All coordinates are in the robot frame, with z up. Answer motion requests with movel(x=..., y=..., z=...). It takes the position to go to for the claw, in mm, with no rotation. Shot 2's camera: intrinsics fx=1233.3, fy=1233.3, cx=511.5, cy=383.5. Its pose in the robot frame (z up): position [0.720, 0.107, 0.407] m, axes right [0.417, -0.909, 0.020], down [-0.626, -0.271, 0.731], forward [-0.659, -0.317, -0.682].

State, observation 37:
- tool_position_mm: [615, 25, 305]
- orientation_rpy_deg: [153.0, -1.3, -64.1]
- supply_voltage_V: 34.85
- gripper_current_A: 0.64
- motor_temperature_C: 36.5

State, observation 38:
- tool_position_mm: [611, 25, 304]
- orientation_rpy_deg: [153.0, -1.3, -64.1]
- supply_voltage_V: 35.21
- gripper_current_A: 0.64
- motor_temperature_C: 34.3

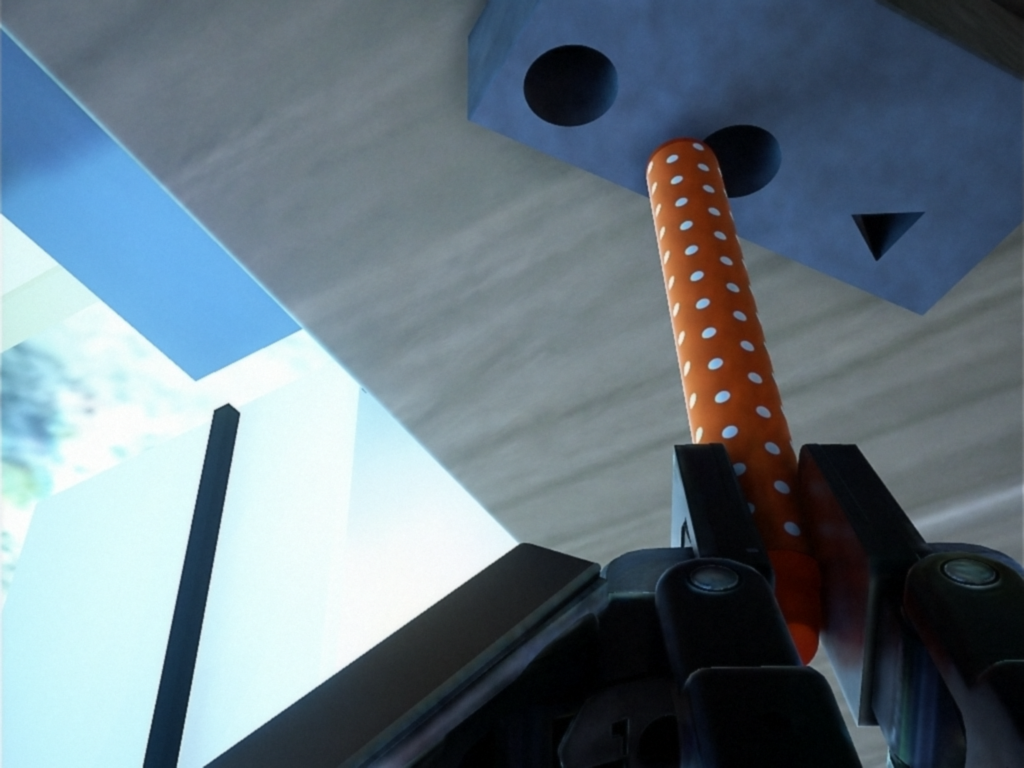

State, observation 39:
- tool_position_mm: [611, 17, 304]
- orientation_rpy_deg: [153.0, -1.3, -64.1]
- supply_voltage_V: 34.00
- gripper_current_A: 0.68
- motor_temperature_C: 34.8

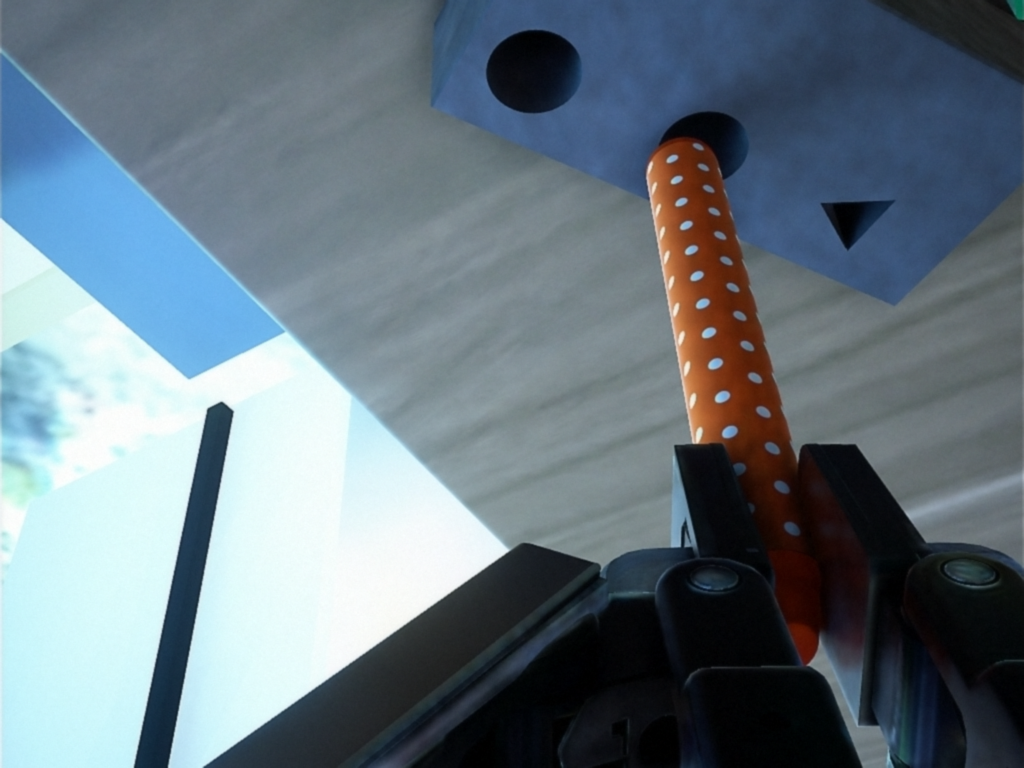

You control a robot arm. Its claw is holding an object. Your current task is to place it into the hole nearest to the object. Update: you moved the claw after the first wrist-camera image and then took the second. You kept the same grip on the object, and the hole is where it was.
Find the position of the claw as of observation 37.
[615, 25, 305]
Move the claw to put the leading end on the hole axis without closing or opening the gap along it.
movel(x=613, y=12, z=304)
